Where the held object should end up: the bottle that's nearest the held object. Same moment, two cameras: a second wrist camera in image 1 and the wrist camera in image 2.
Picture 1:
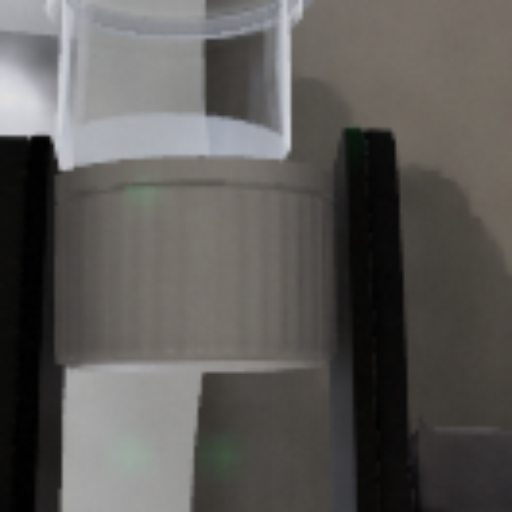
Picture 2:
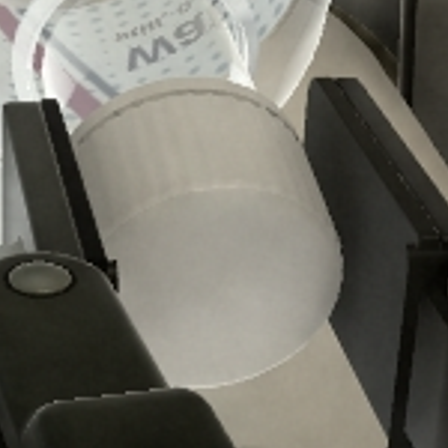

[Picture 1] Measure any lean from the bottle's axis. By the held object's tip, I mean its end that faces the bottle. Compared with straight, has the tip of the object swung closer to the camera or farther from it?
closer

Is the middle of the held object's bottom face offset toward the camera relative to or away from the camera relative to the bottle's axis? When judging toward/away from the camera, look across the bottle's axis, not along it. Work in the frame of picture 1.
away
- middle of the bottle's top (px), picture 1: (171, 150)
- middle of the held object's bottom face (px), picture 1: (192, 183)
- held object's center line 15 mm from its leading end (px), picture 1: (194, 335)
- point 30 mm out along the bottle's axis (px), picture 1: (169, 468)
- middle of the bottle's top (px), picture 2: (158, 134)
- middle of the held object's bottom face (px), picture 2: (176, 183)
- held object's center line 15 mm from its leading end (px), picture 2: (204, 274)
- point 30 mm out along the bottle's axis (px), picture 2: (214, 302)
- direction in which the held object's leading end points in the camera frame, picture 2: [-0.07, -0.58, 0.81]
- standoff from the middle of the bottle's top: 1.8 mm
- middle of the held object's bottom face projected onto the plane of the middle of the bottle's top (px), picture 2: (173, 174)
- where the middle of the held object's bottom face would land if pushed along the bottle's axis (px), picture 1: (192, 165)
